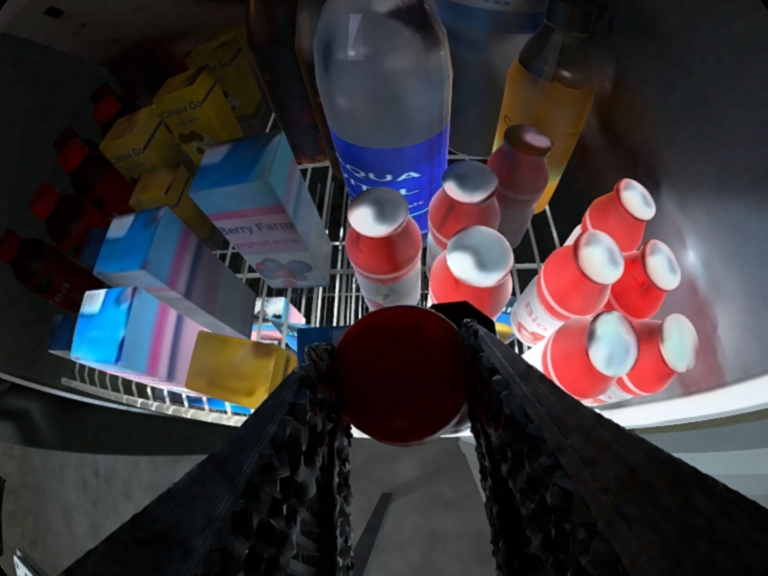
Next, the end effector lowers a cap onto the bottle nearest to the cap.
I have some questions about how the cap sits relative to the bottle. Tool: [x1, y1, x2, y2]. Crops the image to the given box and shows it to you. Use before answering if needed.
[240, 200, 560, 520]
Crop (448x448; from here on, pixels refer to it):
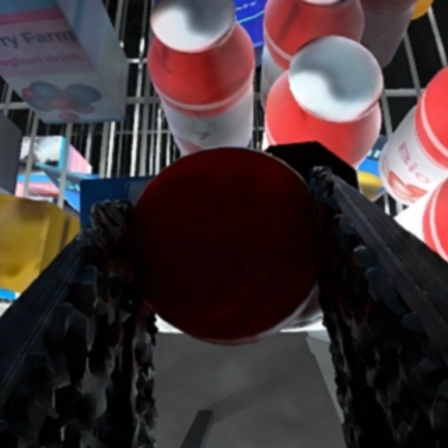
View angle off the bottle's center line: 16°
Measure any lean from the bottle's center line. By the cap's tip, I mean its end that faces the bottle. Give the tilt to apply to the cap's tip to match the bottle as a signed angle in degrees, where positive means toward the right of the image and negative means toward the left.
-2°
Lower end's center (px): [231, 256]
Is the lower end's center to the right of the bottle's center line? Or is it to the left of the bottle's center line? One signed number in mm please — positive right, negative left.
-13.0
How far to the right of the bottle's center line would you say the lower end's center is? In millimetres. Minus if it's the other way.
-13.0
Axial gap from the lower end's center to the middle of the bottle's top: 3.7 mm
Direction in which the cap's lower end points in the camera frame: [0.13, 0.45, 0.89]
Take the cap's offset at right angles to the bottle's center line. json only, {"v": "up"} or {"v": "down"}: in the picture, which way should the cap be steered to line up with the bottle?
{"v": "up"}
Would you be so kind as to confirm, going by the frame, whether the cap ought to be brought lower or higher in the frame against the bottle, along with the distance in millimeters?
Higher, 10.9 mm
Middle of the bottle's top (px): [300, 199]
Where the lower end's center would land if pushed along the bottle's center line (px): [232, 259]
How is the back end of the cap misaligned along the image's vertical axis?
Tilted up
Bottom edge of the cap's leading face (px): [232, 346]
